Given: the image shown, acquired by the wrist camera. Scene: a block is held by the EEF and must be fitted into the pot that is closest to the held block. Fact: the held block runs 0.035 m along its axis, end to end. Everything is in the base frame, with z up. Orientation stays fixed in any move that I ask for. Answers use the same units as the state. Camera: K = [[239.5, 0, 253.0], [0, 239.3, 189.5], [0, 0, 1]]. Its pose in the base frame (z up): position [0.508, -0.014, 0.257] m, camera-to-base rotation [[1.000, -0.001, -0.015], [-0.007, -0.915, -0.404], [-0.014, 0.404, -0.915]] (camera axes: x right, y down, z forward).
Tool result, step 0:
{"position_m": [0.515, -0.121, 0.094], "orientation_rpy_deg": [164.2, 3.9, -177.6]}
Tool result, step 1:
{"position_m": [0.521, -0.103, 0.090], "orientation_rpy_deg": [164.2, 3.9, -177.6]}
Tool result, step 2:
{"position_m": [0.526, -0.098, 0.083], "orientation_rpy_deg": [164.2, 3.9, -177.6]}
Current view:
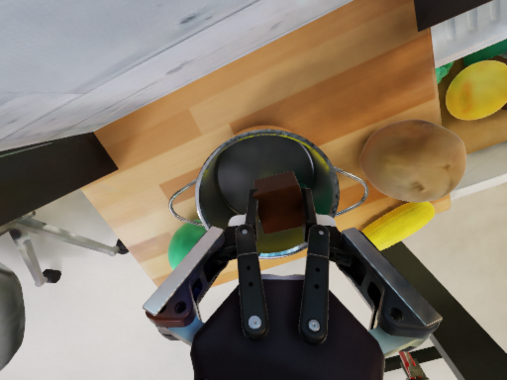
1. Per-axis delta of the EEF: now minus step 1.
[0.005, 0.005, -0.007]
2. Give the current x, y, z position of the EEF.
[0.526, -0.098, 0.083]
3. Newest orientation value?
[164.2, 3.9, -177.6]
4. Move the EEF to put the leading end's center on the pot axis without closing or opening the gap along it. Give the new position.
[0.517, -0.108, 0.083]
